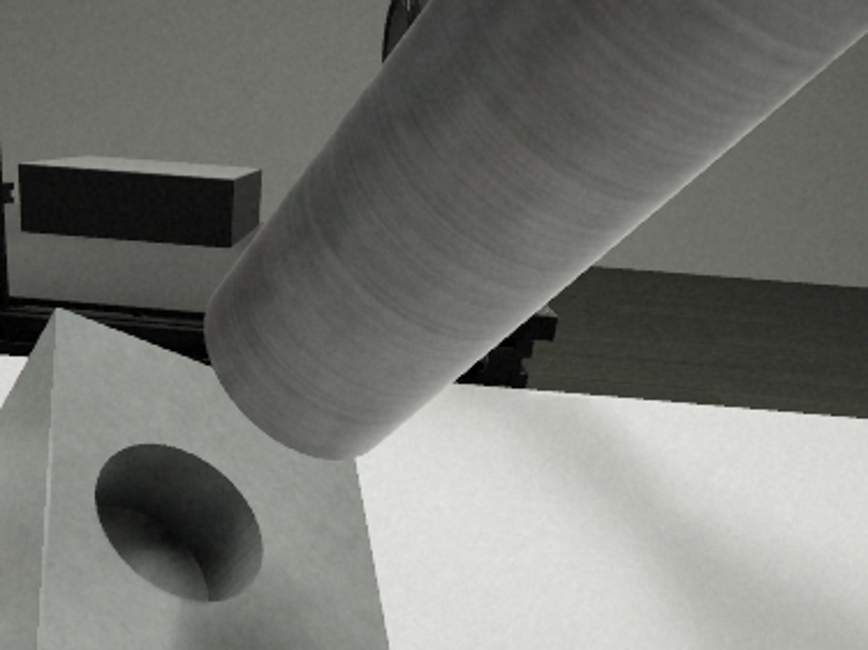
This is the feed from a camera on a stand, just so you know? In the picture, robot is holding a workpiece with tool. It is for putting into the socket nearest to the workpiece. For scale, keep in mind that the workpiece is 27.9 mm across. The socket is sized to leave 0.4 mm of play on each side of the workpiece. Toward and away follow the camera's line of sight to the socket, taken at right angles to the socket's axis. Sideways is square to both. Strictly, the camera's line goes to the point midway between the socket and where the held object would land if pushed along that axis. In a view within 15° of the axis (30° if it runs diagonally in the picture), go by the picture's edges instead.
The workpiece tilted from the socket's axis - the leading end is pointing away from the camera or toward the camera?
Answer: Away
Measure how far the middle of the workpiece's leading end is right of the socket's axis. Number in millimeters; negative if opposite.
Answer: -1.5
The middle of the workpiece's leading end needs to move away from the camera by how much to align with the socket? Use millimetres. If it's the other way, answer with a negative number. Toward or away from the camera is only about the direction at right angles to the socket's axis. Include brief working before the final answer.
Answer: Leading end at (297, 368), socket at (182, 519)
Gap along the axis ≈ 35.3 mm
Pushed straight in, it lands at (169, 520)
Its miss has a component of 9.6 px toward the camera
Scale that way ≈ 4.58 px/mm
Offset = 9.6 / 4.58 = 2.1 mm
Answer: +2.1
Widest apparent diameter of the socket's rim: 190 px
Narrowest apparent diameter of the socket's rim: 131 px
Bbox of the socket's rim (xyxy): [95, 443, 262, 602]
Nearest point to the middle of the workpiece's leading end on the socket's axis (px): (312, 370)
